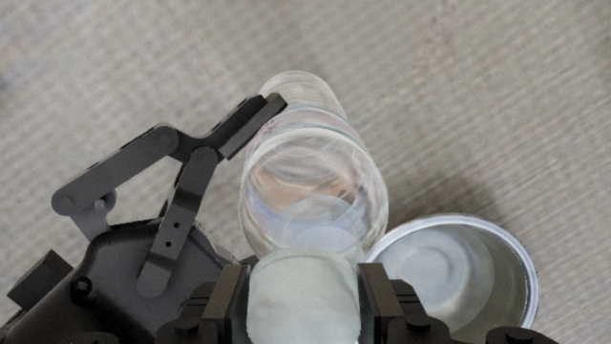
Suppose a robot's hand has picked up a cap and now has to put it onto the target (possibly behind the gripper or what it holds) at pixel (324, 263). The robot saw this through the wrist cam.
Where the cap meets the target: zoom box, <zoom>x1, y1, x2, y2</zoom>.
<zoom>190, 104, 430, 344</zoom>
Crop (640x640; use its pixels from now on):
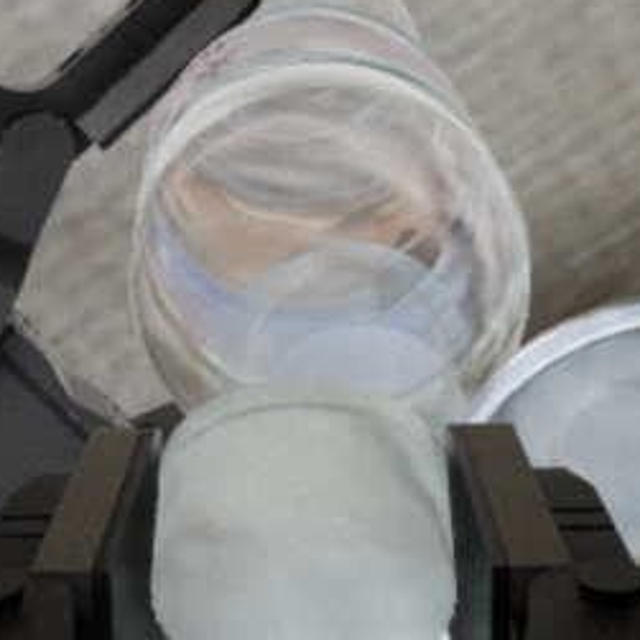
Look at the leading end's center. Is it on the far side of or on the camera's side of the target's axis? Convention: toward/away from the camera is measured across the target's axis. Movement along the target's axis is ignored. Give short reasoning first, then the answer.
Leading end at [303, 478], target at [358, 423]
Gap along the axis ≈ 13.1 mm
Pushed straight on, it lands at [296, 419]
Its miss has a component of 13.7 px towards the camera
Scale that way ≈ 7.83 px/mm
Offset = 13.7 / 7.83 = 1.7 mm
Final answer: Camera's side
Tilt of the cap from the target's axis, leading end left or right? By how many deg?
7° right
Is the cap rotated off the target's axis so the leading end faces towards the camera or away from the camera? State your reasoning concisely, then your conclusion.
Leading end at [303, 478]
10 mm back along its center line: [302, 557]
If it were straight, that would be at [309, 530]
The difference has a component of 28.9 px away from the camera
At about 8.71 px/mm, that's 28.9 / 8.71 = 3.3 mm
Its back end leans asin(3.3 / 10) = 19° that way, so its leading end points towards the camera
Final answer: Towards
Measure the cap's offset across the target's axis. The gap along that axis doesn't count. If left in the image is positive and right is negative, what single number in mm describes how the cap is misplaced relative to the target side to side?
+6.9 mm
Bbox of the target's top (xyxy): [249, 324, 466, 519]
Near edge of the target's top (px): [343, 324]
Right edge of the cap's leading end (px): [449, 468]
